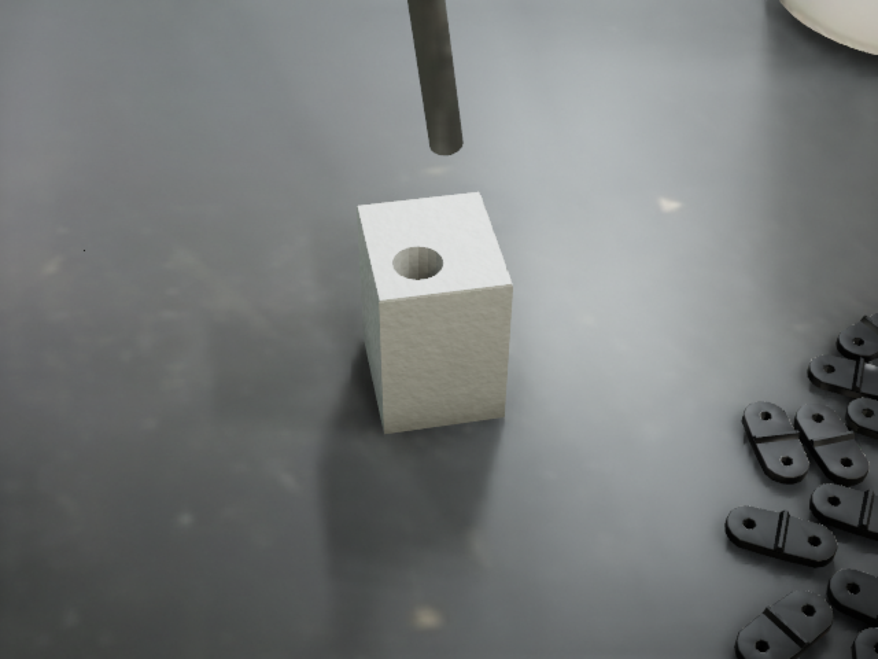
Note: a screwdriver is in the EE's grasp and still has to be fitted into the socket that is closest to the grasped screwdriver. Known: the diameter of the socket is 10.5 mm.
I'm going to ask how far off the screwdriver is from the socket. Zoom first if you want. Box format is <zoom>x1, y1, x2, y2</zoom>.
<zoom>350, 10, 670, 330</zoom>
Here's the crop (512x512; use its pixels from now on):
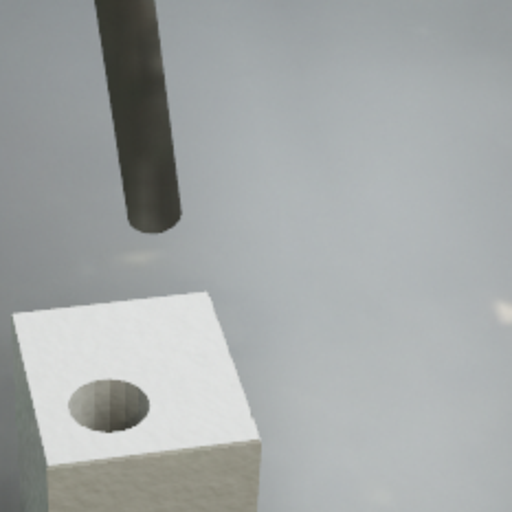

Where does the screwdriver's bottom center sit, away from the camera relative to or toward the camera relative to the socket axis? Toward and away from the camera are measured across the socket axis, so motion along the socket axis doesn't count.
Away

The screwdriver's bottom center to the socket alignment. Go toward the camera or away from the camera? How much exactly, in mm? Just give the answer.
Toward, 3.3 mm

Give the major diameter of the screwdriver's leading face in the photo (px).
54 px

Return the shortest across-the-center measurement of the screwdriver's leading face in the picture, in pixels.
34 px

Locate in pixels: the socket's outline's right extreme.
[150, 405]

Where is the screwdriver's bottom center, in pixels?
[155, 219]

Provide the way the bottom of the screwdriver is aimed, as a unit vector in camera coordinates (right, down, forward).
[0.11, 0.67, 0.73]

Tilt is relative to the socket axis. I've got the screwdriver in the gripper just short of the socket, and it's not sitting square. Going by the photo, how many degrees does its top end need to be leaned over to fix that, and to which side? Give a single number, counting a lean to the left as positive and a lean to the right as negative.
-7°

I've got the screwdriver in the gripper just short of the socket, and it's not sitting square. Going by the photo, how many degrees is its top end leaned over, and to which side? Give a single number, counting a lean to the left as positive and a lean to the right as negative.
7°

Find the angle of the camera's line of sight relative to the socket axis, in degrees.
49 degrees

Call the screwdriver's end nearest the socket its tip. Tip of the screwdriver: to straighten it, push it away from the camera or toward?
Toward

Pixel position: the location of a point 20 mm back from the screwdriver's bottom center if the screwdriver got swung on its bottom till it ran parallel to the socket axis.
[157, 74]

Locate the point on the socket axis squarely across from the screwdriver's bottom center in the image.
[107, 235]

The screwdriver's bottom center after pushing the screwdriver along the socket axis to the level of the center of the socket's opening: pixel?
[153, 389]

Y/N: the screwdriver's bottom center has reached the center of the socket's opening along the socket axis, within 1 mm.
No

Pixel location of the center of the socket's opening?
[109, 405]

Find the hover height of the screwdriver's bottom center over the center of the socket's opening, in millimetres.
26.8 mm
